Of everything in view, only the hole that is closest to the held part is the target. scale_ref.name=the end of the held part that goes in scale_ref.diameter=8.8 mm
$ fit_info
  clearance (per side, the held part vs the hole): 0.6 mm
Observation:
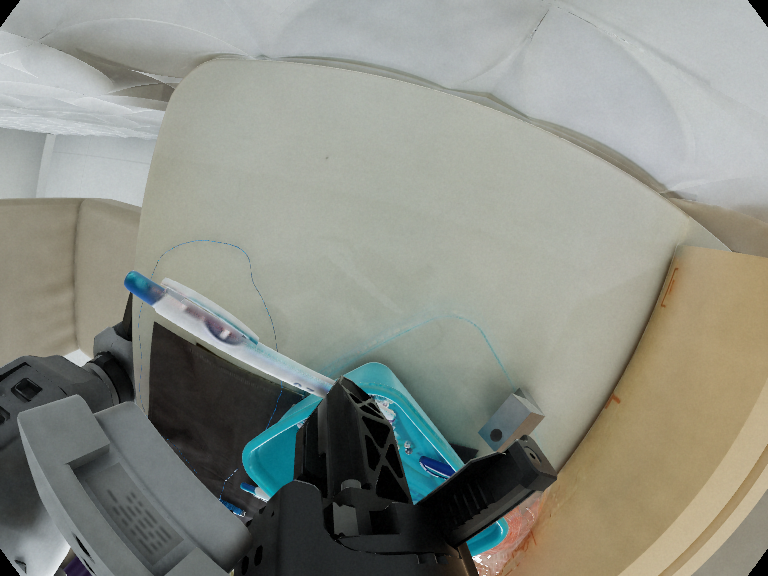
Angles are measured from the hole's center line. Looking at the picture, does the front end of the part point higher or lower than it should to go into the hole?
lower

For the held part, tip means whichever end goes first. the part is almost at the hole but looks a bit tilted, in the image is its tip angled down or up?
its tip is angled down.

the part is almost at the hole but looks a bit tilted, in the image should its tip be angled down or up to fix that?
its tip should be angled up.

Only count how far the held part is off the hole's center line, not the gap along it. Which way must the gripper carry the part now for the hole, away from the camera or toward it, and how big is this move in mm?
Toward the camera, 8.5 mm.

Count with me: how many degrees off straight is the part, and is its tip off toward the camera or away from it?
11 degrees, toward the camera.

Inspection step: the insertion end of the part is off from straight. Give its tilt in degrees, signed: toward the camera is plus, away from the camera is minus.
11°

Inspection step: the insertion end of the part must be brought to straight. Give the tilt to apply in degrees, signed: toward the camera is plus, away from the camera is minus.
-11°
